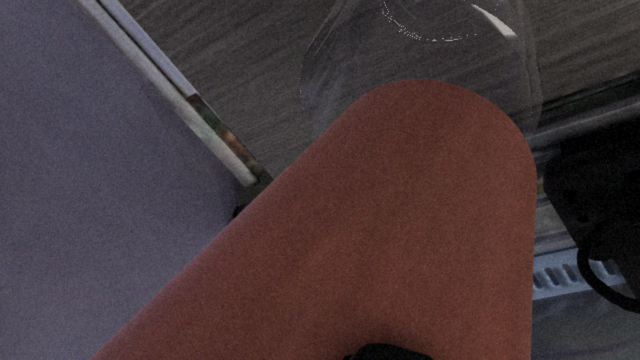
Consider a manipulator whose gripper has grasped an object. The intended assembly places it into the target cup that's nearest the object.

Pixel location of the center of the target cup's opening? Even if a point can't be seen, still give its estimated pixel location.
[415, 102]
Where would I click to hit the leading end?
[431, 166]
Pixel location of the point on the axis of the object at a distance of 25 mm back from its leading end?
[408, 218]
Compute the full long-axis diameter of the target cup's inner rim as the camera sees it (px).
225 px
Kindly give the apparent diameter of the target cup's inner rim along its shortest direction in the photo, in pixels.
179 px
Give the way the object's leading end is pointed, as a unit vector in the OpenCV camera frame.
[0.38, -0.58, 0.72]
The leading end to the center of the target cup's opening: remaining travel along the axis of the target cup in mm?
38 mm
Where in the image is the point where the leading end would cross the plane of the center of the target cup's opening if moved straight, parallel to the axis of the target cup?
[443, 92]
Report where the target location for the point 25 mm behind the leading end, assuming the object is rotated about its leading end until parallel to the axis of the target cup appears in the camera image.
[421, 228]
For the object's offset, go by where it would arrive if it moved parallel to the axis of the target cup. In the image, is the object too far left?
No
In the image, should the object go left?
Yes
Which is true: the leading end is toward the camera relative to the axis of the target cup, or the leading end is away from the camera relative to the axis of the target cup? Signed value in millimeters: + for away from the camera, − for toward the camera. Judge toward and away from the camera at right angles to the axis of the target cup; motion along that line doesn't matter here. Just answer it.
-6
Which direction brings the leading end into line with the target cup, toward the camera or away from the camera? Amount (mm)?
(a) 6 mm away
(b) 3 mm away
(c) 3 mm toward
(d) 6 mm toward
a
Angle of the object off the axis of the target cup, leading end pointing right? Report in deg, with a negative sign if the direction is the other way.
9
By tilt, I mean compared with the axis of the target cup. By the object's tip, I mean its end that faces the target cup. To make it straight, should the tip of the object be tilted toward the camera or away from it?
The tip should be tilted 6° toward the camera.
